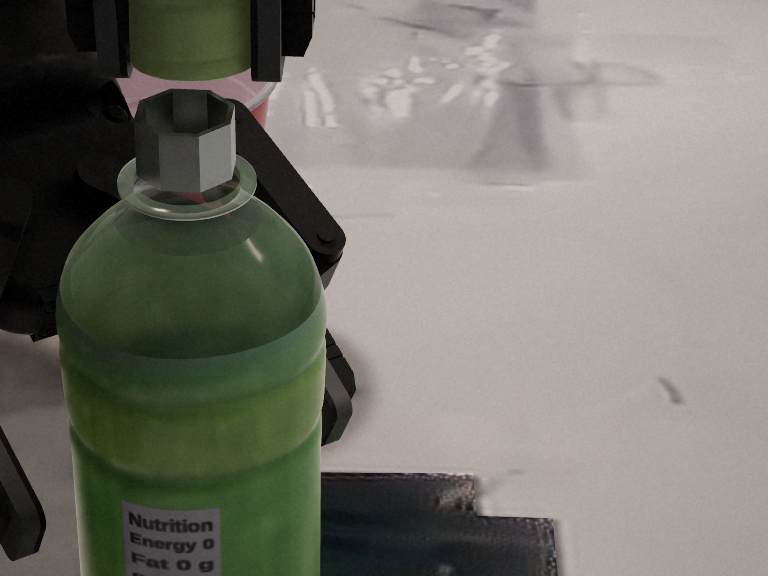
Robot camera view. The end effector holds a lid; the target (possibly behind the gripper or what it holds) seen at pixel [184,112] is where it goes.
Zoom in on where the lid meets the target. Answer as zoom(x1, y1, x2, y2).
zoom(90, 0, 320, 230)
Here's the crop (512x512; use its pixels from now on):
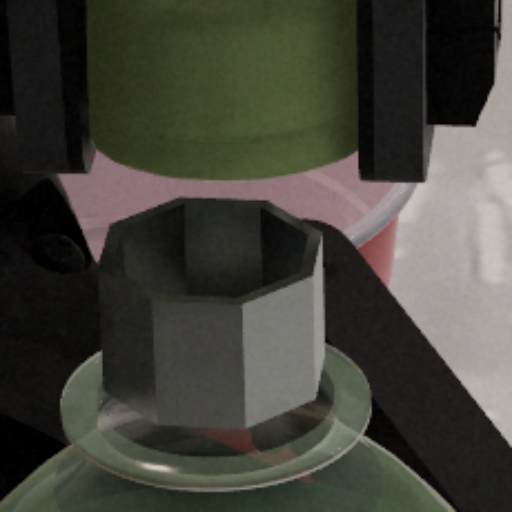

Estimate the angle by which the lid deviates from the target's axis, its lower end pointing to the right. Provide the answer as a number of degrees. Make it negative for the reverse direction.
0

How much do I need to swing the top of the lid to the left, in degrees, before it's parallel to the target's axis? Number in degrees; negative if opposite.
0

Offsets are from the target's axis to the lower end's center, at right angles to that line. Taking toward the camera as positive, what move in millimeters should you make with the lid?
6 mm

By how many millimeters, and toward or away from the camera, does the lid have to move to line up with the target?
6 mm toward the camera.

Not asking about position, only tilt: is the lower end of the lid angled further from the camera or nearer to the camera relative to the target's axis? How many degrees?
6° nearer

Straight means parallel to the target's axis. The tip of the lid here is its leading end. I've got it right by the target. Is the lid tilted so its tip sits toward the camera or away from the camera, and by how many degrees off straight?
Tip toward the camera, 6°

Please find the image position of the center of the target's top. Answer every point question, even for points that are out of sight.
(210, 249)

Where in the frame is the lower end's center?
(230, 128)

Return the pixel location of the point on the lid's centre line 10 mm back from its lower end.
(227, 37)

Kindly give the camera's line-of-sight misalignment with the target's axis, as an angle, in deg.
61

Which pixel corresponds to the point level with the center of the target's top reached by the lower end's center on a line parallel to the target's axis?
(232, 222)

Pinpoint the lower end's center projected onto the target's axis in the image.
(207, 155)
